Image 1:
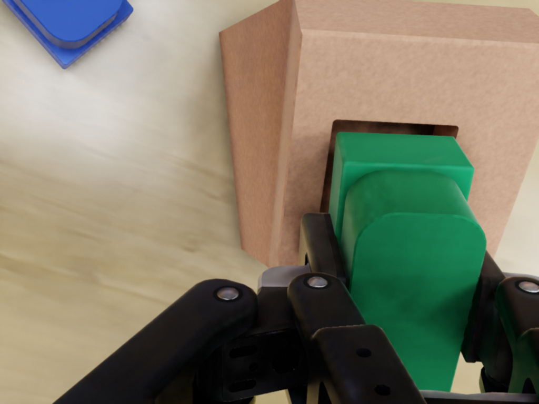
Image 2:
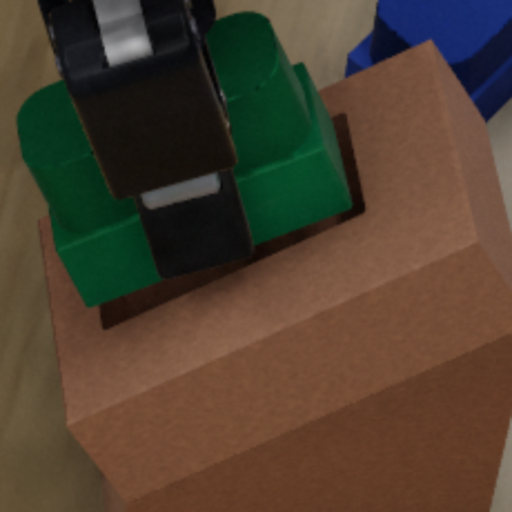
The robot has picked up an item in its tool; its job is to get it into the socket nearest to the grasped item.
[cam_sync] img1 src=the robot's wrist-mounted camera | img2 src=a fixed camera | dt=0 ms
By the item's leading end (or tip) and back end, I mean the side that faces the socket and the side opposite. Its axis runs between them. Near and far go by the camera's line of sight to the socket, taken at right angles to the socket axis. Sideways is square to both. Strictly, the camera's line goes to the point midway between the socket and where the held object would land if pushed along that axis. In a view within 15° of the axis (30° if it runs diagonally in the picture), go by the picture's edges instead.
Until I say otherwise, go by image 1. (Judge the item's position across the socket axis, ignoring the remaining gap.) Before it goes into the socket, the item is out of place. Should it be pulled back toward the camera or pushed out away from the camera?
Pulled back

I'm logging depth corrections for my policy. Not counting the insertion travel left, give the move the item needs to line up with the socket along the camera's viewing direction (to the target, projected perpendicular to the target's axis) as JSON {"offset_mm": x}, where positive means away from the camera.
{"offset_mm": -2}

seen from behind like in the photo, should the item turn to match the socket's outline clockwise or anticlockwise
clockwise

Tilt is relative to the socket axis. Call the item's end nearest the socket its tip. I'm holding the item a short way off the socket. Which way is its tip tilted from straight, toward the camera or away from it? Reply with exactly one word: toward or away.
away

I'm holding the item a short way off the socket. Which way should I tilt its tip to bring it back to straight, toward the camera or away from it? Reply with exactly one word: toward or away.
toward
